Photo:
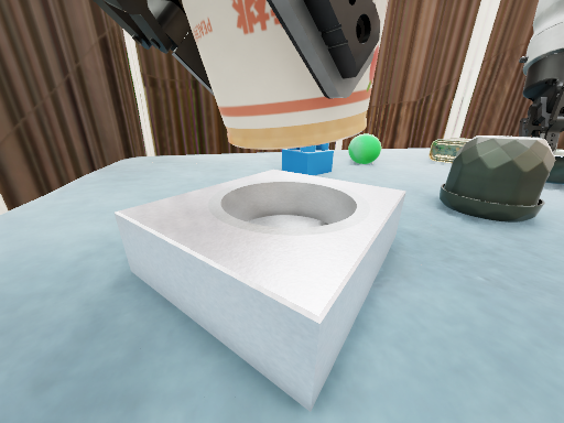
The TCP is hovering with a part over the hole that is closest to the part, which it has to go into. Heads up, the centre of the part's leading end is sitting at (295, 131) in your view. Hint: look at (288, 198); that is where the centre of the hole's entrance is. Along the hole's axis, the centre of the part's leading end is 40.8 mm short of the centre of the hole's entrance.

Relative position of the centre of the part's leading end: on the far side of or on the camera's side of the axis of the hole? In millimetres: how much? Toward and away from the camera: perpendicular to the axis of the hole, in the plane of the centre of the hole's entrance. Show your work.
Lower end at (295, 131), hole at (288, 198)
Gap along the axis ≈ 40.8 mm
Pushed straight in, it lands at (292, 201)
Its miss has a component of 2.6 px towards the camera
Scale that way ≈ 0.52 px/mm
Offset = 2.6 / 0.52 = 5.0 mm
=> 5.0 mm to the camera's side

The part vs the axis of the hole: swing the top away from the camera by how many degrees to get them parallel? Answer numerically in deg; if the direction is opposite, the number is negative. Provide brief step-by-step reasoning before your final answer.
If it were straight, the part would be seen about 87° from end-on
It's seen about 80° from end-on
Its top leans 87 - 80 = 7° towards the camera, so its lower end points away from the camera
=> 7

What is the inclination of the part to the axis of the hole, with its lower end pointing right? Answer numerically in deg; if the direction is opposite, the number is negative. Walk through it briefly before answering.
Lower end at (295, 131)
30 mm back along its center line: (290, 68)
If it were straight, that would be at (297, 68)
The difference has a component of 7.3 px left
At about 2.01 px/mm, that's 7.3 / 2.01 = 3.6 mm
Its top leans asin(3.6 / 30) = 7° that way, so its lower end points right
=> 7
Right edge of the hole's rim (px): (354, 200)
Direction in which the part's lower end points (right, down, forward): [0.11, 0.87, 0.48]
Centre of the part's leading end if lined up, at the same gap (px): (290, 131)
